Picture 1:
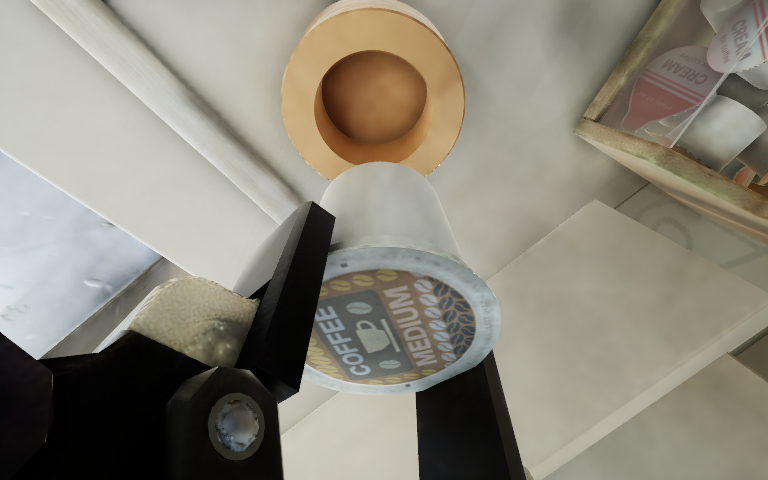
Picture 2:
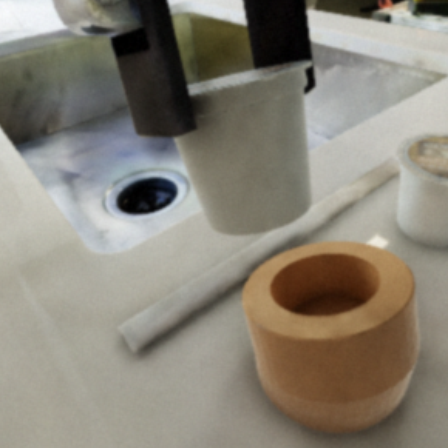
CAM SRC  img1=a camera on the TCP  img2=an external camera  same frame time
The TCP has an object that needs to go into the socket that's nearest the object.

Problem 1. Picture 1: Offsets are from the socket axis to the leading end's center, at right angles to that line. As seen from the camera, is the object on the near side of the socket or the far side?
far

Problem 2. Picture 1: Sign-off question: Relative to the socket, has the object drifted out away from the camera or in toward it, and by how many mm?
Out away from the camera, 17.8 mm

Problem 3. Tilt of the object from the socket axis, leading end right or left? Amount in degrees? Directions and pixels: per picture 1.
Left, 0.8 deg
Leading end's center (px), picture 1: (380, 213)
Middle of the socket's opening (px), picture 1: (373, 114)
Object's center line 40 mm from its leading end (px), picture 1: (381, 318)
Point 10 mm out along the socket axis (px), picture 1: (372, 126)
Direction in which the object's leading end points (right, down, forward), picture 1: [-0.02, -0.64, 0.77]
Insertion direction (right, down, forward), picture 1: [0.00, -0.63, 0.77]
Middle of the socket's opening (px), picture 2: (323, 281)
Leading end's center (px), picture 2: (259, 211)
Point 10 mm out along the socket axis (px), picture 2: (319, 258)
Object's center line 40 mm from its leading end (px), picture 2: (232, 95)
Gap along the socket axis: 34.4 mm
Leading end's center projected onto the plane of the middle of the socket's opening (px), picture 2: (278, 294)
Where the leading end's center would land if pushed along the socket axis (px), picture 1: (380, 161)

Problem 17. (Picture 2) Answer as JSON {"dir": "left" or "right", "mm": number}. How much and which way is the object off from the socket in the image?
{"dir": "left", "mm": 17.6}

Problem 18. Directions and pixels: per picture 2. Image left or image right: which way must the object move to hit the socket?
Image right
